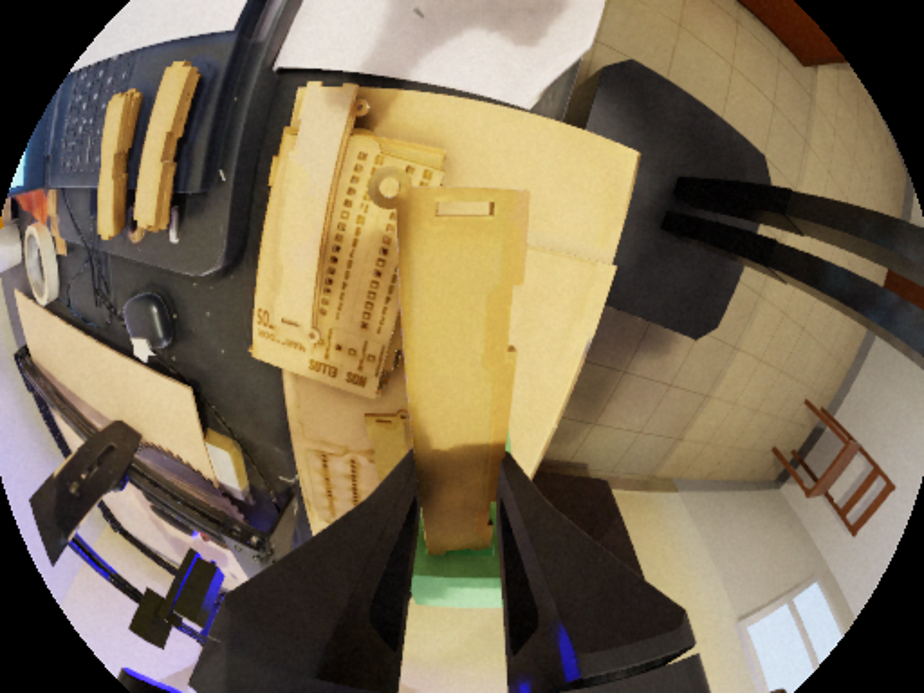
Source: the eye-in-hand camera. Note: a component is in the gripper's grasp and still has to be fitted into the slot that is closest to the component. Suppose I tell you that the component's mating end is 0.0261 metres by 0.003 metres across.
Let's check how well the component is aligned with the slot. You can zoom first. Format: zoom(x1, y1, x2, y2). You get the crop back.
zoom(310, 350, 550, 590)
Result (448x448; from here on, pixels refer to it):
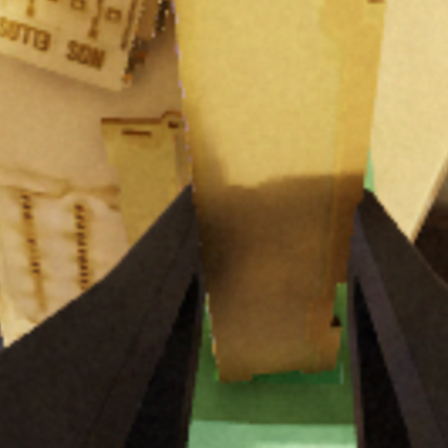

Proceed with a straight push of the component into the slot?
No. Turn the component 10° clockwise, as seen from its back end. Then push it straight in.

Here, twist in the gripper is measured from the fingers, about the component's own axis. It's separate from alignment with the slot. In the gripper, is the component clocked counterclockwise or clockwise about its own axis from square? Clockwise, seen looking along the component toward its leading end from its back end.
Counterclockwise

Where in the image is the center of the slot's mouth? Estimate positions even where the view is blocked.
(278, 371)

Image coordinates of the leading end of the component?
(276, 372)

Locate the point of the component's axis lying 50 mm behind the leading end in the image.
(277, 237)

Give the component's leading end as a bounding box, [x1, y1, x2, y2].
[217, 360, 334, 382]

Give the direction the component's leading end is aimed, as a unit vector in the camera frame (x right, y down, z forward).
[-0.01, 0.88, 0.47]

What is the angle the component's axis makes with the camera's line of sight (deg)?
27°

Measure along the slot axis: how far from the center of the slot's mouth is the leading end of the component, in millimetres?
0.7 mm

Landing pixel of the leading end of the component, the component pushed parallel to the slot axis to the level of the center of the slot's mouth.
(276, 373)

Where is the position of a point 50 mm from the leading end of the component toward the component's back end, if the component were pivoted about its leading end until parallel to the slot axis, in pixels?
(274, 233)

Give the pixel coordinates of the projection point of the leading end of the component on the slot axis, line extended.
(278, 370)
